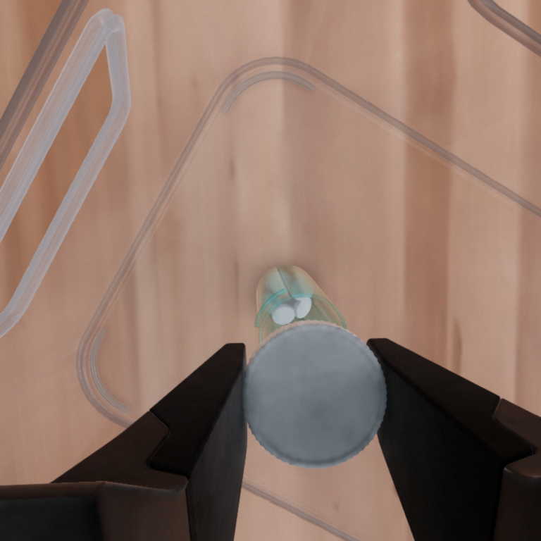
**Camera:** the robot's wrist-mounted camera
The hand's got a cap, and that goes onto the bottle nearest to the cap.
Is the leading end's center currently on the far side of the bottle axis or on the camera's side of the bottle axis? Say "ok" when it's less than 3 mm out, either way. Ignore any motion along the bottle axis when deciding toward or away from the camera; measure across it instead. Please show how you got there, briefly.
Leading end at (311, 388), bottle at (303, 337)
Gap along the axis ≈ 32.4 mm
Pushed straight on, it lands at (296, 341)
Its miss has a component of 1.0 px away from the camera
Scale that way ≈ 3.82 px/mm
Offset = 1.0 / 3.82 = 0.3 mm
Answer: ok

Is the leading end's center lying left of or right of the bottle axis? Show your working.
Leading end at (311, 388), bottle at (303, 337)
Gap along the axis ≈ 32.4 mm
Pushed straight on, it lands at (296, 341)
Its miss has a component of 8.3 px left
Scale that way ≈ 3.94 px/mm
Offset = 8.3 / 3.94 = 2.1 mm
Answer: left

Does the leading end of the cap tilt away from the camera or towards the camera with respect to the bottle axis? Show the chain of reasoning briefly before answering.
If it were straight, the cap would be seen about 22° from end-on
It's seen about 14° from end-on
Its back end leans 22 - 14 = 8° towards the camera, so its leading end points away from the camera
Answer: away
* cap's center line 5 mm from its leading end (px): (314, 394)
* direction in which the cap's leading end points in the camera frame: [-0.01, 0.00, 1.00]
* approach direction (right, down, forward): [-0.04, -0.14, 0.99]
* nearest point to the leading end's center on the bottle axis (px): (321, 383)
